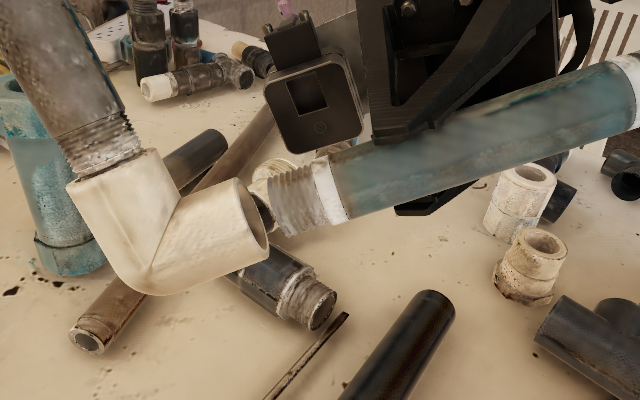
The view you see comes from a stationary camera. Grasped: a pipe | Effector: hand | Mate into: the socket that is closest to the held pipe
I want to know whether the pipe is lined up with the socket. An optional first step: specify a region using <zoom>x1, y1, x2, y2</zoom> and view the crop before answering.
<zoom>140, 90, 450, 400</zoom>
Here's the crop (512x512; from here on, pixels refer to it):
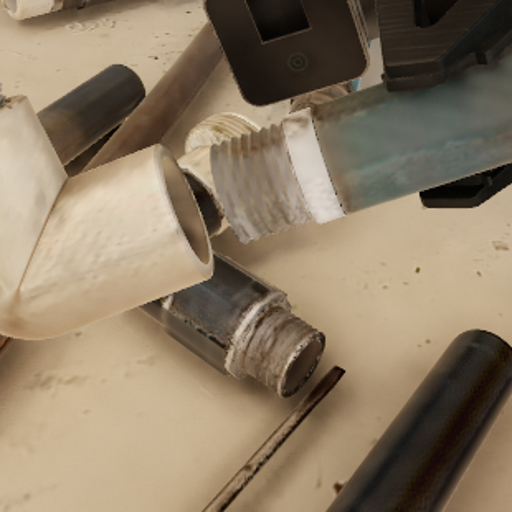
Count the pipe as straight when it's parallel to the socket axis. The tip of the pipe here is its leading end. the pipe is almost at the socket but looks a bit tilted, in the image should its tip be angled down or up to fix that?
its tip should be angled down.
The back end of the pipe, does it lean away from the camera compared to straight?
No
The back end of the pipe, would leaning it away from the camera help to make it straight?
Yes
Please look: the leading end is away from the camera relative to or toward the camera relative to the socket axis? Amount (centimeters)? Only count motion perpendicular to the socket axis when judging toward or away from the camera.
0.0 cm
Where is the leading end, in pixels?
(229, 194)
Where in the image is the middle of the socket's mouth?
(186, 210)
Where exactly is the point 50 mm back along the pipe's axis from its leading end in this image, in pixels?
(486, 108)
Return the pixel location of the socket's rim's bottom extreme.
(207, 262)
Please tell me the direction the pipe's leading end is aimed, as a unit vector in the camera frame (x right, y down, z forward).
[-0.94, 0.31, 0.12]
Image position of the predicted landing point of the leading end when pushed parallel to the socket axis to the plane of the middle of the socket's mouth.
(186, 210)
